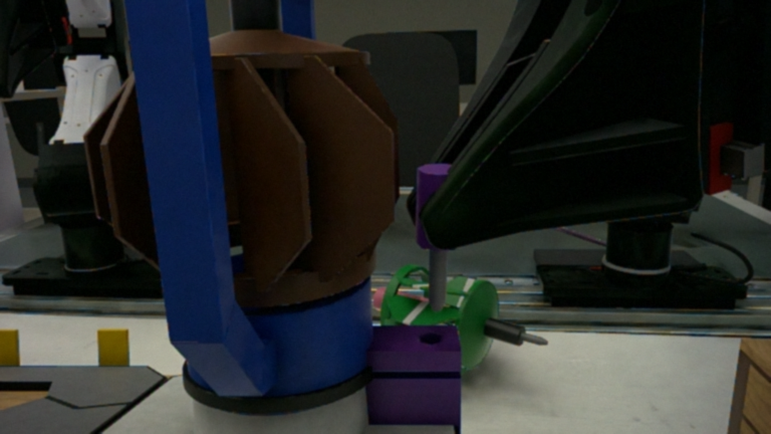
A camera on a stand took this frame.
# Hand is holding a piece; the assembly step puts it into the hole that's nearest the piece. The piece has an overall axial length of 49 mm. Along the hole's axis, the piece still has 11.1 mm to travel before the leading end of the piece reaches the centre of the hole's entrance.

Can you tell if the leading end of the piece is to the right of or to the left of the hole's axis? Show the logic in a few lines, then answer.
Bottom at [436, 310], hole at [430, 337]
Gap along the axis ≈ 11.1 mm
Pushed straight in, it lands at [436, 339]
Its miss has a component of 6.5 px to the right
Scale that way ≈ 2.91 px/mm
Offset = 6.5 / 2.91 = 2.2 mm
=> Right

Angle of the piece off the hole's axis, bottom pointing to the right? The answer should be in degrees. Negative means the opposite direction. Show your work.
Bottom at [436, 310]
30 mm back along its center line: [439, 226]
If it were straight, that would be at [436, 224]
The difference has a component of 2.6 px to the right
At about 3.1 px/mm, that's 2.6 / 3.1 = 0.8 mm
Its back end leans asin(0.8 / 30) = 2° that way, so its bottom points to the left
=> -2

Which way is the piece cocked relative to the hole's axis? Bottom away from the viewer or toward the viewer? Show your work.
Bottom at [436, 310]
30 mm back along its center line: [439, 226]
If it were straight, that would be at [436, 224]
The difference has a component of 1.4 px toward the viewer
At about 0.84 px/mm, that's 1.4 / 0.84 = 1.7 mm
Its back end leans asin(1.7 / 30) = 3° that way, so its bottom points away from the viewer
=> Away
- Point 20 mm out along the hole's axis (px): [430, 283]
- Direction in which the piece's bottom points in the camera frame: [0.00, 0.95, 0.31]
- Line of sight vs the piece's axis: 63°
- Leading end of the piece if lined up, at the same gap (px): [430, 308]
